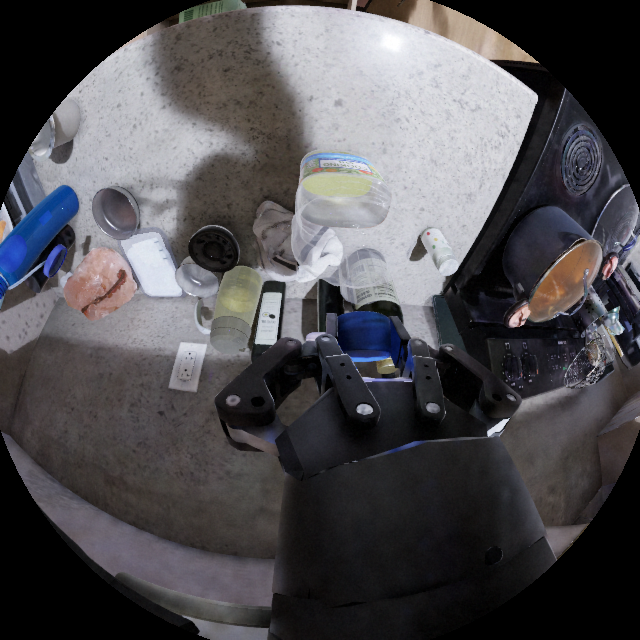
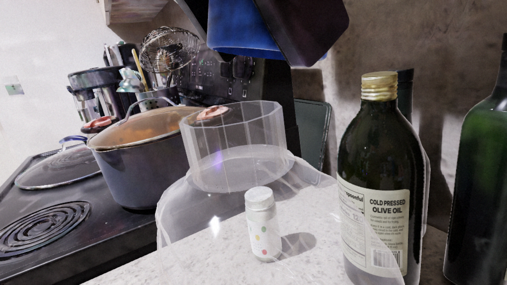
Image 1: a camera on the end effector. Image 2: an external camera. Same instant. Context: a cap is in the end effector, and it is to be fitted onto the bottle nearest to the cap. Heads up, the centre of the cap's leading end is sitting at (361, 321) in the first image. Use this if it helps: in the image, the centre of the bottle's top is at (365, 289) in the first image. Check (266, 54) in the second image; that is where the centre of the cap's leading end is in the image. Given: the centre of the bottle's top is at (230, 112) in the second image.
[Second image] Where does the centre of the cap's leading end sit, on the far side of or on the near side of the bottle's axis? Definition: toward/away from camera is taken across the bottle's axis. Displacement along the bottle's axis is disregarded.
far side
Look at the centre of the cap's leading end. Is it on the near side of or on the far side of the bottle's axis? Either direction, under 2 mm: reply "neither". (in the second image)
far side
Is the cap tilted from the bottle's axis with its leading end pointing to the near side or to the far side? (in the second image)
near side
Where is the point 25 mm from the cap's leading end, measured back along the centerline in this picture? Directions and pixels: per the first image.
(361, 354)
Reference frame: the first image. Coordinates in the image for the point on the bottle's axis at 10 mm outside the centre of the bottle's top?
(367, 299)
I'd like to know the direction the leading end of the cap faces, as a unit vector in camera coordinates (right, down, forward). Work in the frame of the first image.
[0.05, -0.93, 0.35]
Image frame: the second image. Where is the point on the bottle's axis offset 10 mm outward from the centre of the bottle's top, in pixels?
(225, 84)
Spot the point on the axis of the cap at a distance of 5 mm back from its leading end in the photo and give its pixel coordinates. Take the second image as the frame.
(267, 40)
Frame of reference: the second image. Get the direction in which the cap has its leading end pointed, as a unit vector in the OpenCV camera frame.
[-0.10, 0.96, 0.24]
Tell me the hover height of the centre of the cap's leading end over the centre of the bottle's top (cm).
1.71 cm
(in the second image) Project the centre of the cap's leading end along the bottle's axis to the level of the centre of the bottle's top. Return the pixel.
(272, 102)
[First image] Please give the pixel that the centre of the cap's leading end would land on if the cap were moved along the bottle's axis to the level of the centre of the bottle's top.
(358, 303)
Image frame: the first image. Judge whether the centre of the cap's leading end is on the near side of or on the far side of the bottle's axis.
far side
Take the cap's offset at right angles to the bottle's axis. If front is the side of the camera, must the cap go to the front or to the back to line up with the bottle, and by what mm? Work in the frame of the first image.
To the front, 15.6 mm.
